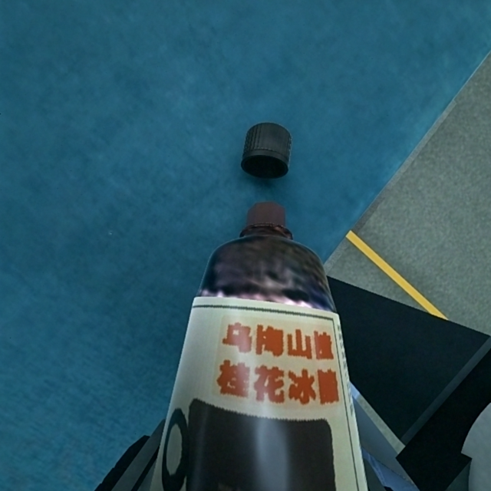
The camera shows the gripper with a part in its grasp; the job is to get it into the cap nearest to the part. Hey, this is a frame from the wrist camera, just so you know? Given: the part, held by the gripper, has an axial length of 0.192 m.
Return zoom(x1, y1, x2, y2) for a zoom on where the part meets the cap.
zoom(150, 120, 380, 350)
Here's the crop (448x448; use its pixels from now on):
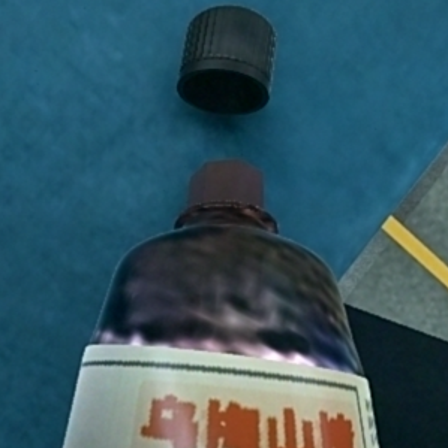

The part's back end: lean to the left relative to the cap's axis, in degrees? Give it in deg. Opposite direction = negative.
-4

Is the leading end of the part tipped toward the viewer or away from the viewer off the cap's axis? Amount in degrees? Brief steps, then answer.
If it were straight, the part would be seen about 78° from end-on
It's seen about 51° from end-on
Its back end leans 78 - 51 = 27° toward the viewer, so its leading end points away from the viewer
Final answer: Away, 27°

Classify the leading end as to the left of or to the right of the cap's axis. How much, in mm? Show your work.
Leading end at (227, 184), cap at (222, 95)
Gap along the axis ≈ 29.1 mm
Pushed straight in, it lands at (240, 98)
Its miss has a component of 18.2 px to the right
Scale that way ≈ 3.0 px/mm
Offset = 18.2 / 3.0 = 6.1 mm
Final answer: Right, 6.1 mm

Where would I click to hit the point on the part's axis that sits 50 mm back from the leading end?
(221, 336)

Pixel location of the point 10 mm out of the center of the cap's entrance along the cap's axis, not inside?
(217, 124)

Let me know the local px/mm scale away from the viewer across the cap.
1.5

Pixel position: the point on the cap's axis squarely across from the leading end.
(209, 181)
